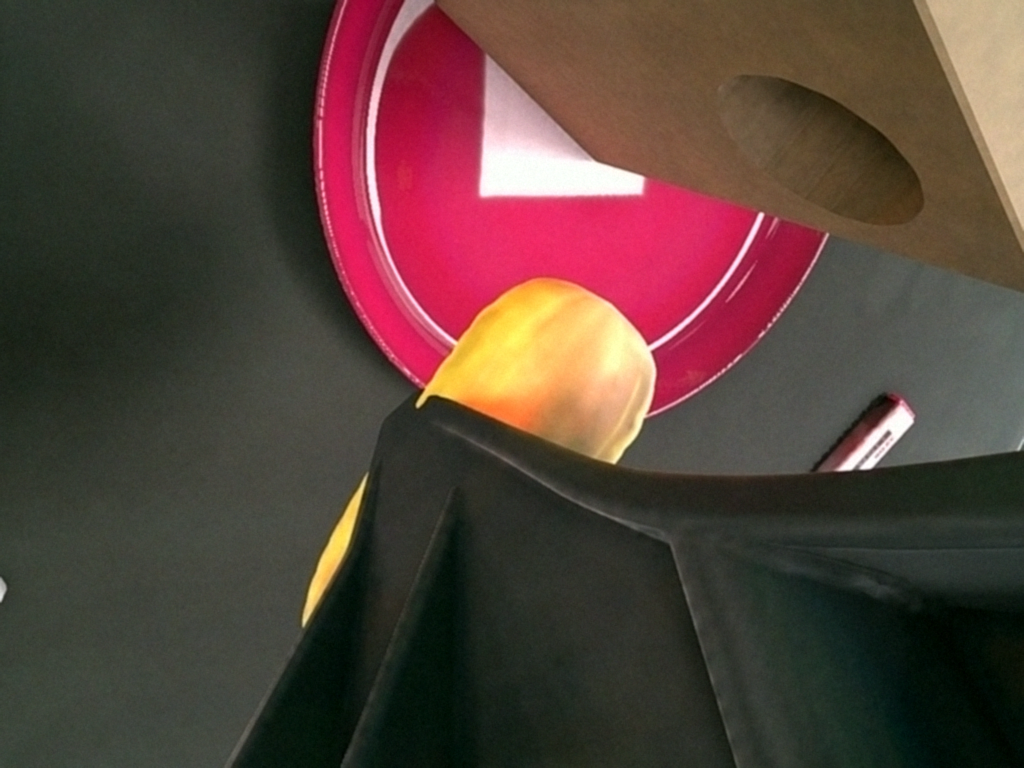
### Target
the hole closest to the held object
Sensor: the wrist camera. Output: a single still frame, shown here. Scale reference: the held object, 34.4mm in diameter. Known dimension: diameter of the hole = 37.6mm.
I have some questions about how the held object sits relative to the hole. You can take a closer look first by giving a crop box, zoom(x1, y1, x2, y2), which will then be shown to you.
zoom(444, 0, 1024, 580)
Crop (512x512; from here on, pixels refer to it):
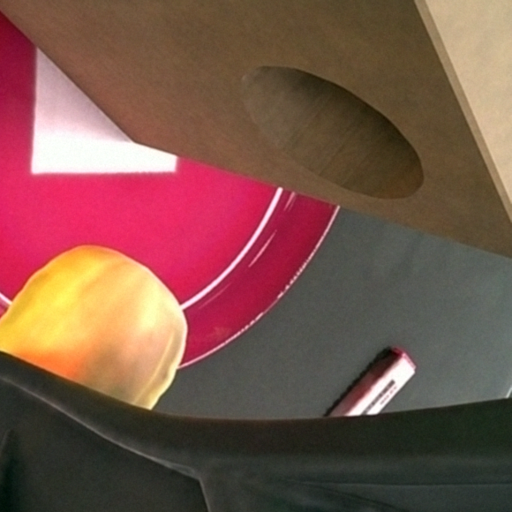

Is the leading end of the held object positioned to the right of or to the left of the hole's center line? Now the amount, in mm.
11.2 mm left

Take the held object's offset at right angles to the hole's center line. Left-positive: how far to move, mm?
-11.2 mm

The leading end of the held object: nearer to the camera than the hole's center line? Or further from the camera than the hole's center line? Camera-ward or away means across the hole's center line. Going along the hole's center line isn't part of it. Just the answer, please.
nearer

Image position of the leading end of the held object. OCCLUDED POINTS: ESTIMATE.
[146, 267]

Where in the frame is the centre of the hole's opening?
[324, 137]

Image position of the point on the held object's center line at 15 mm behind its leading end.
[98, 329]

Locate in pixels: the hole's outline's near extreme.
[363, 99]

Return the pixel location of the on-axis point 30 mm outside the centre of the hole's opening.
[220, 268]

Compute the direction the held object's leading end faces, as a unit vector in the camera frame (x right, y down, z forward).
[0.60, -0.79, -0.16]

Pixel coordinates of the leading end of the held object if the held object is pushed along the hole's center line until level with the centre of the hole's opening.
[279, 94]

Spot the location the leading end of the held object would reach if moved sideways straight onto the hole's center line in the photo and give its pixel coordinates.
[192, 303]
